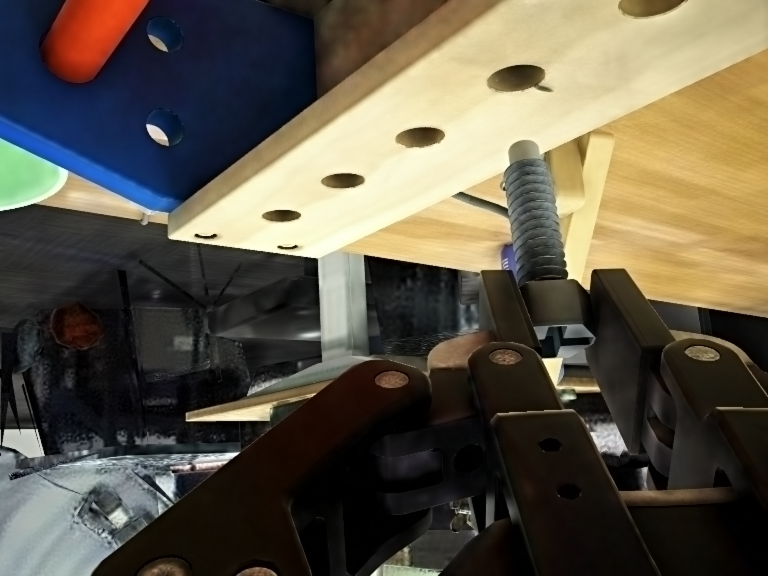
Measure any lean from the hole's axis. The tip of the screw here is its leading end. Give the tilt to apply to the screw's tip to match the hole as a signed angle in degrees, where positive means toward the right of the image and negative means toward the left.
+2°
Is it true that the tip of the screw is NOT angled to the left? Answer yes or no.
no
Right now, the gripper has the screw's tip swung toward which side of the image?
Left
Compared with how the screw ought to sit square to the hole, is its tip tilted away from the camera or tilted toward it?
Away from the camera
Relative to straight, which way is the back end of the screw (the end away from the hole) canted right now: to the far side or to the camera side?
Camera side
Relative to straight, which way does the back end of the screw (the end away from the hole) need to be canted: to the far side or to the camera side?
Far side
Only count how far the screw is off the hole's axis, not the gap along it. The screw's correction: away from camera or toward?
Away from the camera.
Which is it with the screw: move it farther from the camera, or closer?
Move it farther from the camera, 6 mm.
